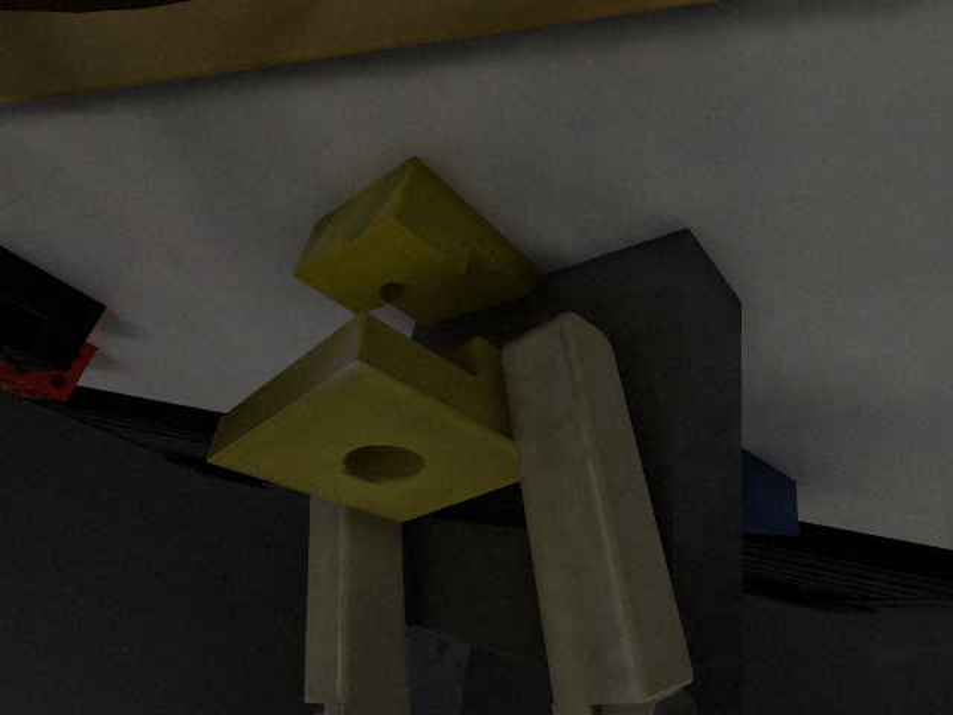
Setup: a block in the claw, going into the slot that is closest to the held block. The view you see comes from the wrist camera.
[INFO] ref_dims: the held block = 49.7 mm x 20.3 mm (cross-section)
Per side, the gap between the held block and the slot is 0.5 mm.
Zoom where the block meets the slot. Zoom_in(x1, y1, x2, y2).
zoom_in(210, 100, 750, 640)
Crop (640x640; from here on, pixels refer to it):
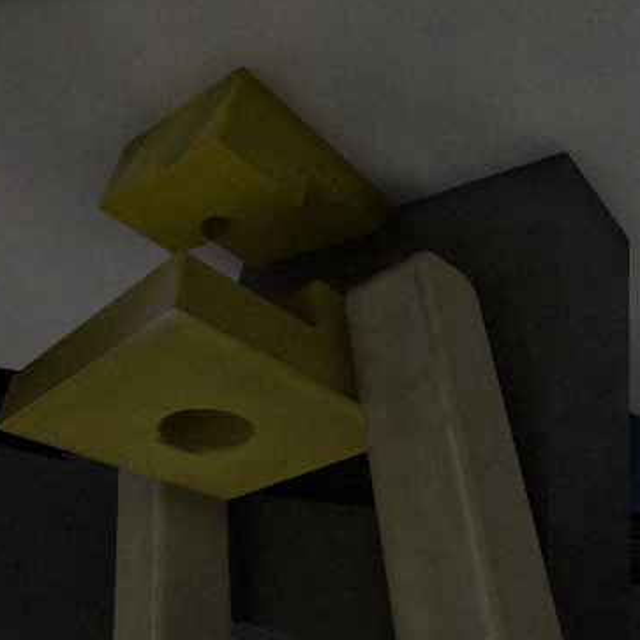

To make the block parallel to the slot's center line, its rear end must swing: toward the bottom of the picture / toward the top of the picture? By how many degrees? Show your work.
Leading end at (310, 424)
50 mm back along its center line: (90, 323)
If it were straight, that would be at (91, 321)
The difference has a component of 2.0 px toward the bottom of the picture
At about 6.58 px/mm, that's 2.0 / 6.58 = 0.3 mm
Its rear end leans asin(0.3 / 50) = 0° that way
Final answer: 0°

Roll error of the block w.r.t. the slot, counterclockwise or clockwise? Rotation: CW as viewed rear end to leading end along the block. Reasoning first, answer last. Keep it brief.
Across its leading end, its midline runs from (310, 380) to (310, 472)
Matched to the slot, that would run from (320, 377) to (299, 473)
So it's rolled about 17° counterclockwise
Final answer: counterclockwise

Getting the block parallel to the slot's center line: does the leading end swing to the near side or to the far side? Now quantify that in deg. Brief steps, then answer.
If it were straight, the block would be seen about 48° from end-on
It's seen about 49° from end-on
Its rear end leans 49 - 48 = 1° to the far side, so its leading end points to the near side
Final answer: far side, 1°

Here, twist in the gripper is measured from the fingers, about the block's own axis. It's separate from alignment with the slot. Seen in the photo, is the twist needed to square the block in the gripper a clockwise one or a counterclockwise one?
It's a clockwise twist.

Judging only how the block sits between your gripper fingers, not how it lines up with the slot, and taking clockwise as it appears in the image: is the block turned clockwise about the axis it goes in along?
No
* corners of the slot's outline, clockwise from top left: (278, 409), (451, 402), (437, 514), (257, 494)
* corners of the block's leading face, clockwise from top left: (234, 416), (404, 336), (416, 435), (227, 501)
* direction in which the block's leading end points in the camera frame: [0.68, 0.43, 0.59]
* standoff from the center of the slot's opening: 12.5 mm
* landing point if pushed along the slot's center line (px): (349, 442)
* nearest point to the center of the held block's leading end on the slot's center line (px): (305, 435)
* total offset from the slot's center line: 2.5 mm
